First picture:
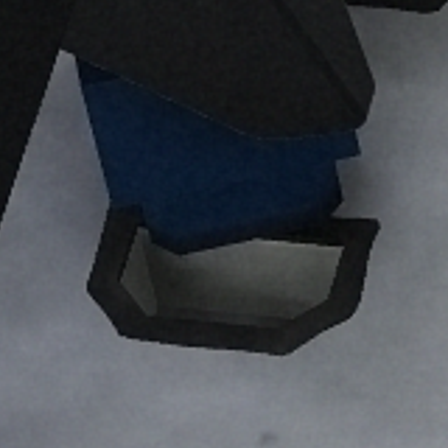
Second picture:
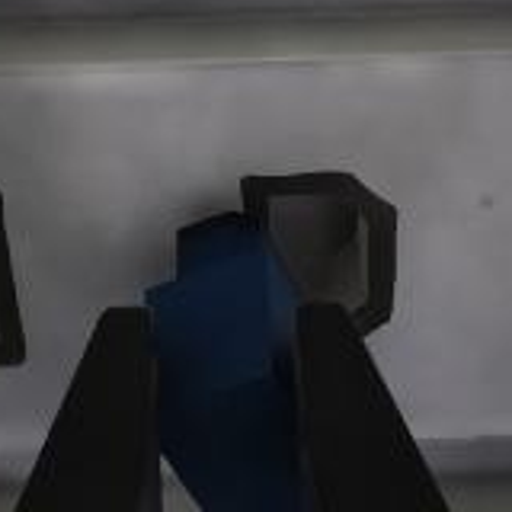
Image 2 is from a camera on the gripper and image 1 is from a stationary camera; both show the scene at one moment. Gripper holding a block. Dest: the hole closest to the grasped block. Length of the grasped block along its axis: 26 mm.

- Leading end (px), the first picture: (244, 205)
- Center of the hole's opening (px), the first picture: (226, 275)
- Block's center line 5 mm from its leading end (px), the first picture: (235, 167)
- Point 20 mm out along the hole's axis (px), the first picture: (188, 121)
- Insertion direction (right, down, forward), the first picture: [0.11, 0.66, 0.75]
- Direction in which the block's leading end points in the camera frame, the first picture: [0.11, 0.65, 0.75]
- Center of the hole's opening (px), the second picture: (318, 267)
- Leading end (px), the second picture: (248, 275)
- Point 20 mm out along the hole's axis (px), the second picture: (333, 416)
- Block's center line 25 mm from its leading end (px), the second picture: (257, 469)
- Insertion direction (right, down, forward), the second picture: [0.00, -0.52, 0.85]
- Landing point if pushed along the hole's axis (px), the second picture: (248, 270)
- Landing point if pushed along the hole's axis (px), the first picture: (245, 211)
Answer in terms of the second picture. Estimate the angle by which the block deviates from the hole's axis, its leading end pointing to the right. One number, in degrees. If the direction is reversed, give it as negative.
-1
